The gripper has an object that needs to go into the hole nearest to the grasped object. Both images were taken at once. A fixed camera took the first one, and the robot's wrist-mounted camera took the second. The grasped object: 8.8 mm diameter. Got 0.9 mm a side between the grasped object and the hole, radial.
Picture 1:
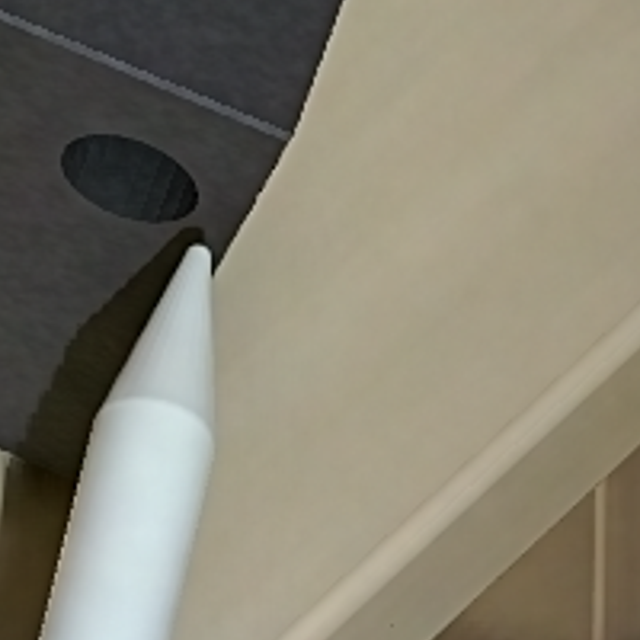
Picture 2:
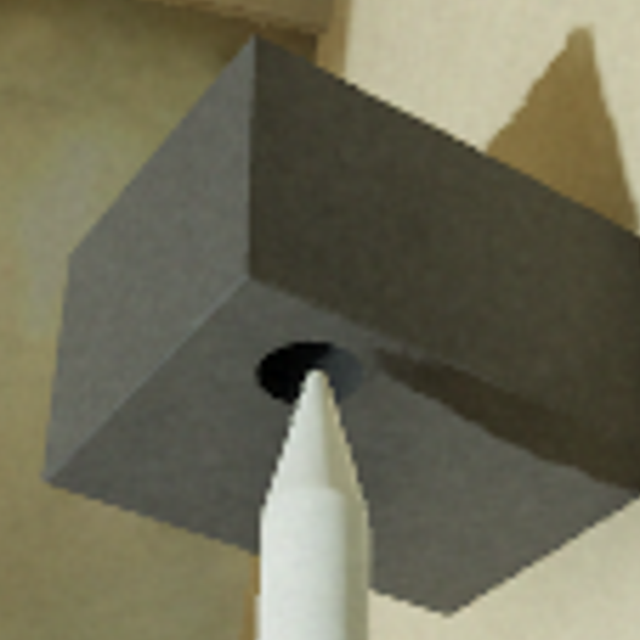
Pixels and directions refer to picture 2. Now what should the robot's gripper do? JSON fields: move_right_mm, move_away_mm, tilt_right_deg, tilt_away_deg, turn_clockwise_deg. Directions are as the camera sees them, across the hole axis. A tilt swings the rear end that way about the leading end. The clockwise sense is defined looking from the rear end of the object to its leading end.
{"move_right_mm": -0.6, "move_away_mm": 7.3, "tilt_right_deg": 1, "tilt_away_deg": 7, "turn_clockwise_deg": 0}
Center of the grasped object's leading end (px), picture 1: [199, 248]
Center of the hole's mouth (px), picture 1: [129, 178]
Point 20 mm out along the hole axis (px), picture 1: [45, 397]
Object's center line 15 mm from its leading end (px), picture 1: [159, 413]
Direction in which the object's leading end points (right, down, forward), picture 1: [0.23, -0.77, 0.59]
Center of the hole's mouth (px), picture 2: [310, 375]
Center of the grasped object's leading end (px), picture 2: [317, 374]
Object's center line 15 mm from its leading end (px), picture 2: [315, 501]
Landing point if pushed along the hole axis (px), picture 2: [316, 328]
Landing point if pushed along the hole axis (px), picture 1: [222, 189]
